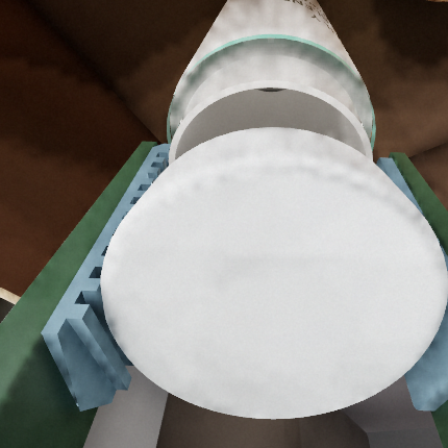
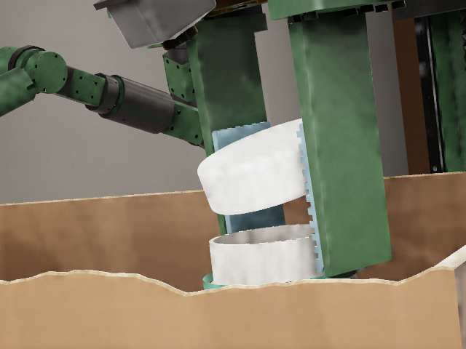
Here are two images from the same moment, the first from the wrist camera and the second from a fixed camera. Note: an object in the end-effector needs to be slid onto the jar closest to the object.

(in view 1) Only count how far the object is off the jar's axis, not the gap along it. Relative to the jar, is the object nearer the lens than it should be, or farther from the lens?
Farther
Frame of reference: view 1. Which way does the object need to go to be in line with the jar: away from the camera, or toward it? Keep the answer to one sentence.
It needs to go toward the camera.
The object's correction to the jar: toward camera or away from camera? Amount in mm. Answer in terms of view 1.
Toward camera, 6.6 mm.
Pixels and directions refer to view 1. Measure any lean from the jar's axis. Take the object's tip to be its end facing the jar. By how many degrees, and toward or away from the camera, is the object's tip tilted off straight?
16 degrees, away from the camera.
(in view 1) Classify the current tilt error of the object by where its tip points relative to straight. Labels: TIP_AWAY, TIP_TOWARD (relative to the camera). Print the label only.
TIP_AWAY
